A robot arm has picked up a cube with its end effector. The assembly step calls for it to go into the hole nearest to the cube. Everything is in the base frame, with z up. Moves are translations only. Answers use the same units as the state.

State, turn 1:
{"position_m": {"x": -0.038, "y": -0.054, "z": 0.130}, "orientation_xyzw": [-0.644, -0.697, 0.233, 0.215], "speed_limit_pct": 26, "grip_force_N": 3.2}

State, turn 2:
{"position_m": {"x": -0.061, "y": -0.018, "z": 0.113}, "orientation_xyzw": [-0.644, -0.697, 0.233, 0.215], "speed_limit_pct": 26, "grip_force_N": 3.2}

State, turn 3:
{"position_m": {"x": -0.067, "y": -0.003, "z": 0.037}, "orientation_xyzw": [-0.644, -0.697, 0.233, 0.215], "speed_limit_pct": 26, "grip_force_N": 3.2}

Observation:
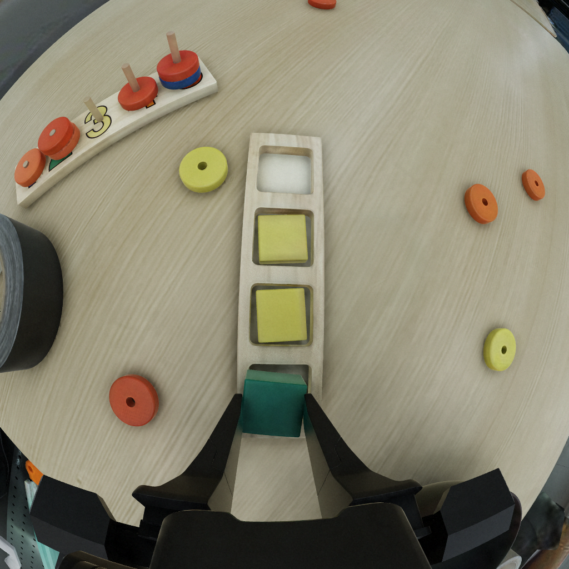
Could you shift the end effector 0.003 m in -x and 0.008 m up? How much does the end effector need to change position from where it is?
{"x": -0.003, "y": 0.000, "z": 0.008}

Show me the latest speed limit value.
26%
